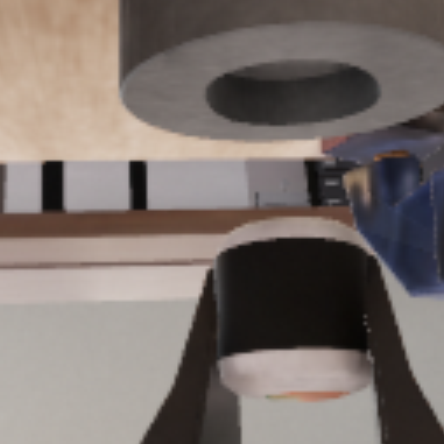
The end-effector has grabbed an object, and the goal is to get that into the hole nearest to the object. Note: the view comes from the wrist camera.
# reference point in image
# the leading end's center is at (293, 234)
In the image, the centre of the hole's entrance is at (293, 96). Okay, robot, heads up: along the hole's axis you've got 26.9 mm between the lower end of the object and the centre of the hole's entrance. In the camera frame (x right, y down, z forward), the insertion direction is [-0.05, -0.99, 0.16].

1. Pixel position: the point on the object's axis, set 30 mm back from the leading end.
(298, 374)

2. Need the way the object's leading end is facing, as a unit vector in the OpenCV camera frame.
[-0.02, -0.94, 0.33]

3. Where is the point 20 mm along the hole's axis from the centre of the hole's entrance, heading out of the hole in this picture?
(300, 191)

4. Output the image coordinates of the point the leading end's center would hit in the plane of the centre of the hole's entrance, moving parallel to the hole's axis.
(285, 113)

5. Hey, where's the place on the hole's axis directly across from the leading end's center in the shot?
(302, 225)

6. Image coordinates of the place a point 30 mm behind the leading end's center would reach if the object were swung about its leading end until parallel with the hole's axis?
(301, 375)

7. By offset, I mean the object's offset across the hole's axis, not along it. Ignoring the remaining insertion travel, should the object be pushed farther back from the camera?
No.

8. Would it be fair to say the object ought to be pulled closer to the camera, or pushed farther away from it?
pulled

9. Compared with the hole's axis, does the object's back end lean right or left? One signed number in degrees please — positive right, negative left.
-1

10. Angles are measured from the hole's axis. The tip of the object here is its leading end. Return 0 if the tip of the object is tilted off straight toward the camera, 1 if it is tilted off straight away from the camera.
1

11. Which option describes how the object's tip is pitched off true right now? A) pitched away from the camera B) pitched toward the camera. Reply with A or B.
A
